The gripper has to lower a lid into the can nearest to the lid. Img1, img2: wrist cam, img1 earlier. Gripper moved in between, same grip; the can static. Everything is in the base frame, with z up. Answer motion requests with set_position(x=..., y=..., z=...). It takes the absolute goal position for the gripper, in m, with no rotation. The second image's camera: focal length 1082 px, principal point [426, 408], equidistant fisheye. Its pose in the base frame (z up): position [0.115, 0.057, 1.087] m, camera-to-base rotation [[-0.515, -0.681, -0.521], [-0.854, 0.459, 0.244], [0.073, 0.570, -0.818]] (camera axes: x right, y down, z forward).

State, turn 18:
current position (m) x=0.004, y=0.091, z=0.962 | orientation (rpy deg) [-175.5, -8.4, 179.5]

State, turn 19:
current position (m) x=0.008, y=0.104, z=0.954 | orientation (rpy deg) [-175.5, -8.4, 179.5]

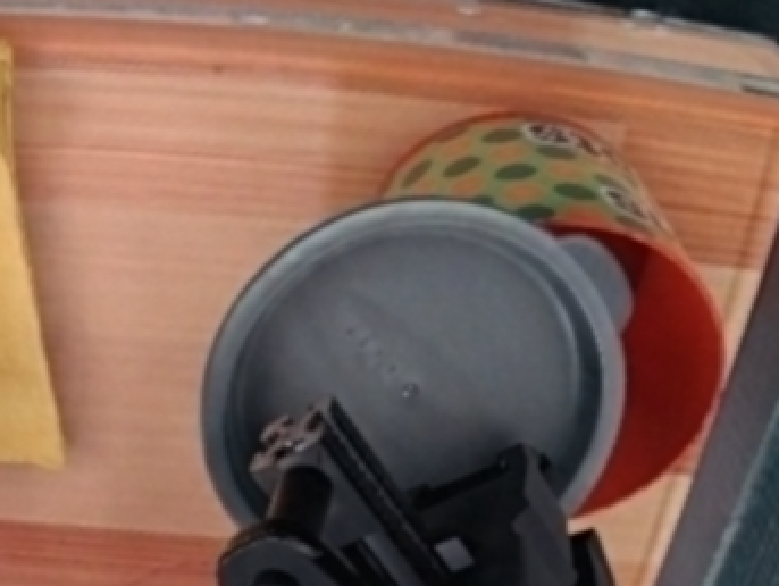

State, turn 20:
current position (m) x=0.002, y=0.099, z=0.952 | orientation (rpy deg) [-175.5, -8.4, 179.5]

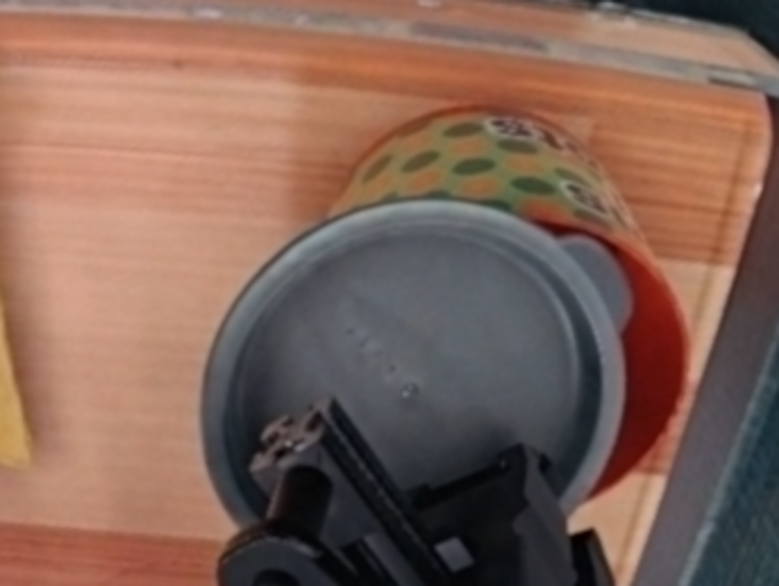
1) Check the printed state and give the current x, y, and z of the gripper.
x=0.002, y=0.099, z=0.952
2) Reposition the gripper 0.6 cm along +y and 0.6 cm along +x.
set_position(x=0.008, y=0.105, z=0.952)
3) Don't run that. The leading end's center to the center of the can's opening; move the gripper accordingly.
set_position(x=-0.013, y=0.088, z=0.939)
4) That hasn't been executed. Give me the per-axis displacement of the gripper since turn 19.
x=-0.006, y=-0.005, z=-0.002
